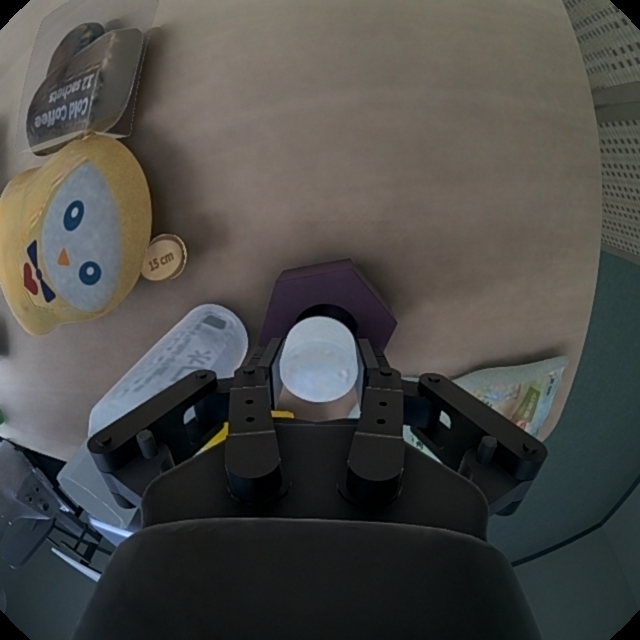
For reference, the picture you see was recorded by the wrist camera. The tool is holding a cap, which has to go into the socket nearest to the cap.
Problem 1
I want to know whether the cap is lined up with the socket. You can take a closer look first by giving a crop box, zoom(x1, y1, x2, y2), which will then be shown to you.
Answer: zoom(240, 250, 380, 390)
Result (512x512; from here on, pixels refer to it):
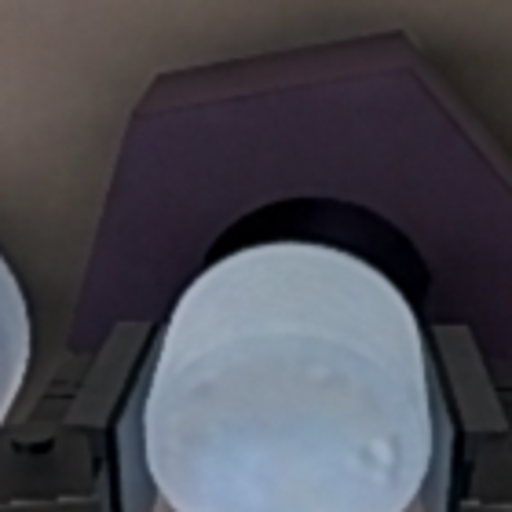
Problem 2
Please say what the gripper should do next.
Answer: Move the cap 2 mm right and 1 mm toward the camera. Then guide it straight in.
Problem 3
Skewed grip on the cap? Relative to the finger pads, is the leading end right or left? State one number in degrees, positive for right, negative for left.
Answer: 1.8
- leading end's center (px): (294,354)
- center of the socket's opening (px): (313,311)
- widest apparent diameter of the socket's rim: 244 px
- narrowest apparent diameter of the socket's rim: 217 px
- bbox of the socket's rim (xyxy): [192, 197, 435, 414]
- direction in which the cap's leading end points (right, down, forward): [0.05, -0.43, 0.90]
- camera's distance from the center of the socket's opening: 17.1 cm
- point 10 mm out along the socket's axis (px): (311,342)
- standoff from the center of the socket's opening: 12 mm
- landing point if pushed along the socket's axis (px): (297,316)
